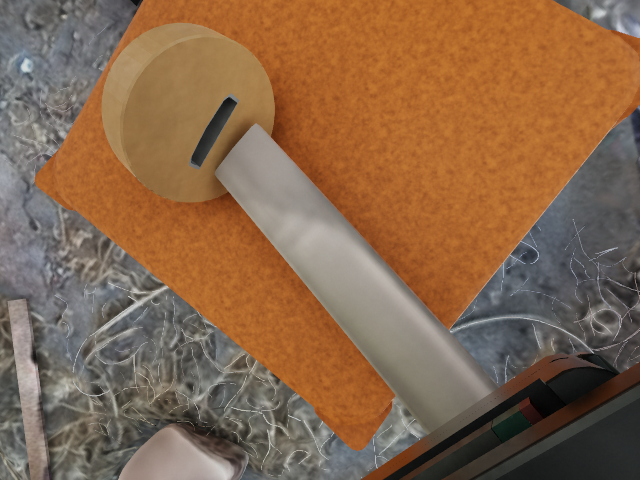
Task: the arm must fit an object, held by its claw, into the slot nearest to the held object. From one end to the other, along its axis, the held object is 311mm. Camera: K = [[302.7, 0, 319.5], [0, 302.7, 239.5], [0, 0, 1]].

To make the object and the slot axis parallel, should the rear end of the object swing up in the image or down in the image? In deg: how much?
up, 12 degrees
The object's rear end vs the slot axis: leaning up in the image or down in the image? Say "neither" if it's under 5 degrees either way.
down
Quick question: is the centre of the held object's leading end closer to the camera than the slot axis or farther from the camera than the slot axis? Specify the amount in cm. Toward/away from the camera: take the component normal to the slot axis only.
farther, 1.13 cm
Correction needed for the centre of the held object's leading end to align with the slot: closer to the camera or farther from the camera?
closer
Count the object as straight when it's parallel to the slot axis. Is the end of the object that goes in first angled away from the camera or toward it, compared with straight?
toward
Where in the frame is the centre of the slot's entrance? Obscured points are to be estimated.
(212, 132)
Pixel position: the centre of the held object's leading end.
(235, 149)
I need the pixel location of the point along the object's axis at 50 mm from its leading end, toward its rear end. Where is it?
(310, 237)
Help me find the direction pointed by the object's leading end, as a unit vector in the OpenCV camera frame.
[-0.64, -0.74, 0.21]
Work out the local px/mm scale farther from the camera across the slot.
2.2
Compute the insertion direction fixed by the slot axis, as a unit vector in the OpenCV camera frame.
[-0.72, -0.57, 0.40]
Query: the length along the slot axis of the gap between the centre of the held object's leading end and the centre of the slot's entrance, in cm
0.39 cm
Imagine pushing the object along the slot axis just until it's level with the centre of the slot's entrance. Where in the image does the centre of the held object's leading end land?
(230, 145)
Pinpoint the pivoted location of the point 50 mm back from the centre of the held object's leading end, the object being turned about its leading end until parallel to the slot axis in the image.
(322, 213)
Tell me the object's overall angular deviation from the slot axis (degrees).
15 degrees
